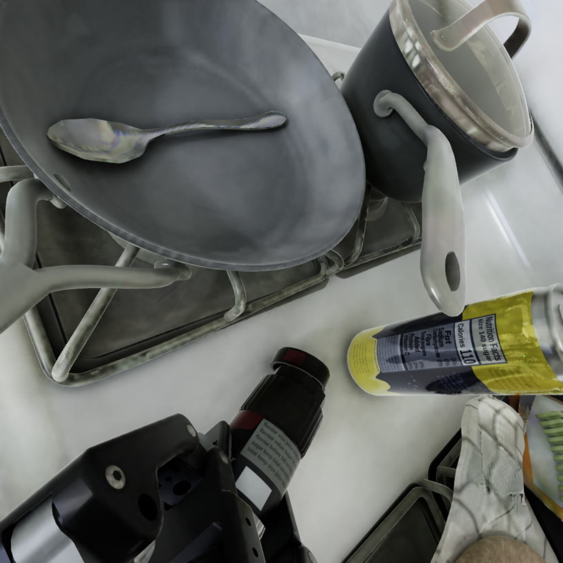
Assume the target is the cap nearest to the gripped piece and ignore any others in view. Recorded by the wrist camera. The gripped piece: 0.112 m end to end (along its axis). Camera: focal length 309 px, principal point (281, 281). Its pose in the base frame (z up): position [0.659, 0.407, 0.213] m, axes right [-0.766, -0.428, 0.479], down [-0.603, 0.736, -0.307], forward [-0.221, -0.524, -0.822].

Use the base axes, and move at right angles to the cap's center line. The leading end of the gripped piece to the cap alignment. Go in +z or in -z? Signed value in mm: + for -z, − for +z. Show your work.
Move right ≈ -3.8 mm, along [-0.89, 0.00, 0.46]
Move away from the camera ≈ 19.3 mm, along [-0.46, -0.01, -0.89]
z: -3.8 × 0.46 + 19.3 × -0.89 = -18.9 mm
Final answer: 18.9
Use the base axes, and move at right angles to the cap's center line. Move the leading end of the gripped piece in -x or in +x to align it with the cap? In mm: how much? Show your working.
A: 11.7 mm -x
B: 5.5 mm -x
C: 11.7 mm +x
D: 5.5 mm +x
Move right ≈ -3.8 mm, along [-0.89, 0.00, 0.46]
Move away from the camera ≈ 19.3 mm, along [-0.46, -0.01, -0.89]
x: -3.8 × -0.89 + 19.3 × -0.46 = -5.5 mm
Final answer: B
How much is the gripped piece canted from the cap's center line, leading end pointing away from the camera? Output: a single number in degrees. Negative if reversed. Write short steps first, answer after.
If it were straight, the gripped piece would be seen about 74° from end-on
It's seen about 62° from end-on
Its tail end leans 74 - 62 = 12° towards the camera, so its leading end points away from the camera
Final answer: 12
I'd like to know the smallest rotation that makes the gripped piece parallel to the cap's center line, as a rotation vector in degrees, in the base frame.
[-7, 0, 12]
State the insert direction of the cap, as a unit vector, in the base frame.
[0.01, -1.00, 0.01]
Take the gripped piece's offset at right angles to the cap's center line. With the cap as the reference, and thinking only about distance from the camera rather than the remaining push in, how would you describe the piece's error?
Closer to the camera than the target
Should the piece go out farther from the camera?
Yes
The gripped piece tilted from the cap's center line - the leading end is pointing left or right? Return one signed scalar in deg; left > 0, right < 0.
-8
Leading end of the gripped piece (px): (299, 386)
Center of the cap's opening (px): (296, 377)
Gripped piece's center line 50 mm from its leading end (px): (252, 461)
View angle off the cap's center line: 73°
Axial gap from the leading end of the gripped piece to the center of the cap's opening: 9.9 mm
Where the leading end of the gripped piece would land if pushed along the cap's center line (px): (305, 371)
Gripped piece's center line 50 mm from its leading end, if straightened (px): (262, 471)
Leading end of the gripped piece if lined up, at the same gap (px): (290, 390)
